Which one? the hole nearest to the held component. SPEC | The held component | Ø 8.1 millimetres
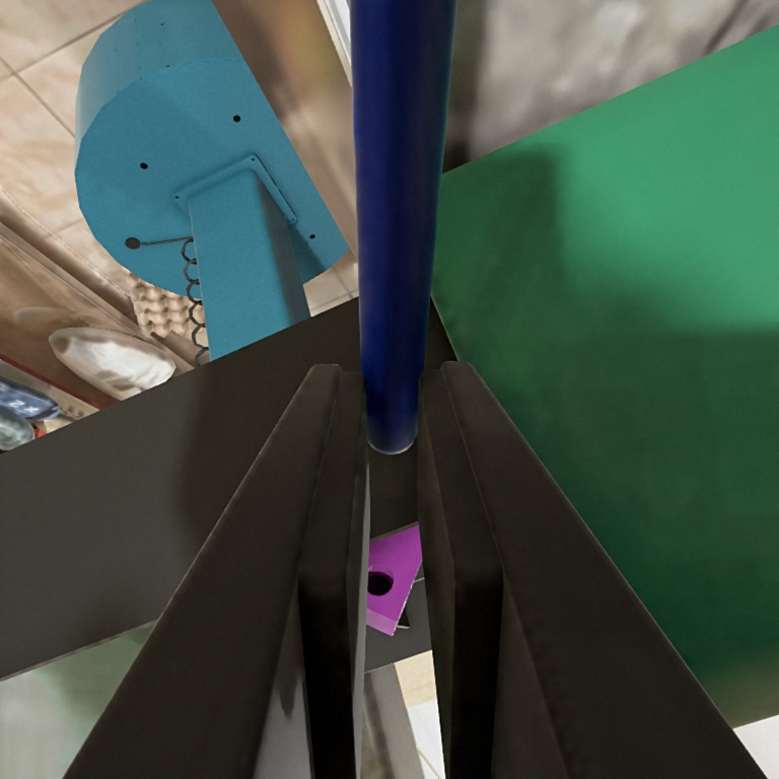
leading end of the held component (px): (390, 438)
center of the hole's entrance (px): (378, 579)
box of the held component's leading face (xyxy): [365, 418, 415, 459]
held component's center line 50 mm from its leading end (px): (401, 84)
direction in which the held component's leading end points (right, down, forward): [-0.02, 0.66, 0.75]
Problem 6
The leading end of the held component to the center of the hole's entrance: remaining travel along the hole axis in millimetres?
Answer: Hard to tell when looking along the axis: roughly 108 to 128 mm. A look from the side would help.
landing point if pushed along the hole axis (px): (376, 592)
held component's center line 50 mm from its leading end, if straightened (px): (417, 139)
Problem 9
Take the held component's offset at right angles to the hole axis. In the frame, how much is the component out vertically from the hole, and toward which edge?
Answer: 4 mm, toward the bottom edge
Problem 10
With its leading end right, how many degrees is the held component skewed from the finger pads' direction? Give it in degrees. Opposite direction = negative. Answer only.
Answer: -1
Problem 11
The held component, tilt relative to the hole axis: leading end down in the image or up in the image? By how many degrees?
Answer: down, 10 deg
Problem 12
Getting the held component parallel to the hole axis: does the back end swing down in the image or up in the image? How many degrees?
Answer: down, 10 deg
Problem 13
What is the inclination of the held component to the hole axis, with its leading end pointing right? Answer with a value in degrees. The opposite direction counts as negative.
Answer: 1
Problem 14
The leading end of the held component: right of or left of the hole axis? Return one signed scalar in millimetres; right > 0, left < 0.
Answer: -1
